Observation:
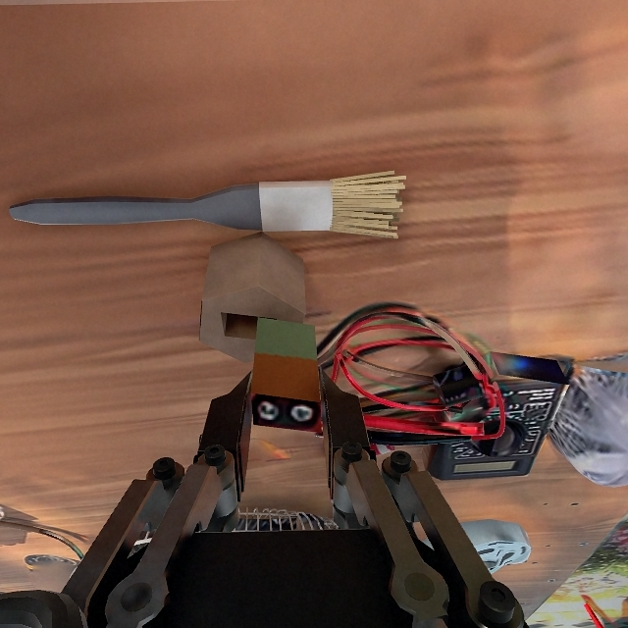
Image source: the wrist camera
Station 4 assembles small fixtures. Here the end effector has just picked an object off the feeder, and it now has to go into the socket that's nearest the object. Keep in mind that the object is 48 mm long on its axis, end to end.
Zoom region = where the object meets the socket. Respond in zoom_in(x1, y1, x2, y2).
zoom_in(160, 260, 370, 470)
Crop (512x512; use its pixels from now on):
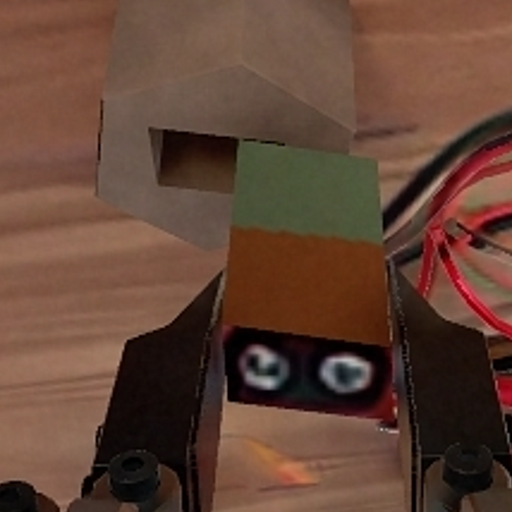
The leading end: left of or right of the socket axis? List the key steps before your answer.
Leading end at [312, 184], socket at [222, 165]
Gap along the axis ≈ 12.8 mm
Pushed straight in, it lands at [311, 135]
Its miss has a component of 88.4 px right
Scale that way ≈ 5.15 px/mm
Offset = 88.4 / 5.15 = 17.2 mm
Final answer: right
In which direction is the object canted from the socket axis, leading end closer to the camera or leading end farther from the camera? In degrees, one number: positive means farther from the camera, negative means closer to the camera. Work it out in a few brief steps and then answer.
If it were straight, the object would be seen about 48° from end-on
It's seen about 37° from end-on
Its back end leans 48 - 37 = 11° closer to the camera, so its leading end points farther from the camera
Final answer: 11
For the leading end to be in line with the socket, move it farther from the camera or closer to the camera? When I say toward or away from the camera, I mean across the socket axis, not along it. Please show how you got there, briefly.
Leading end at [312, 184], socket at [222, 165]
Gap along the axis ≈ 12.8 mm
Pushed straight in, it lands at [311, 135]
Its miss has a component of 32.3 px closer to the camera
Scale that way ≈ 3.54 px/mm
Offset = 32.3 / 3.54 = 9.1 mm
Final answer: farther
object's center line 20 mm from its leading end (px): [311, 255]
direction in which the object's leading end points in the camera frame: [-0.04, -0.57, 0.82]
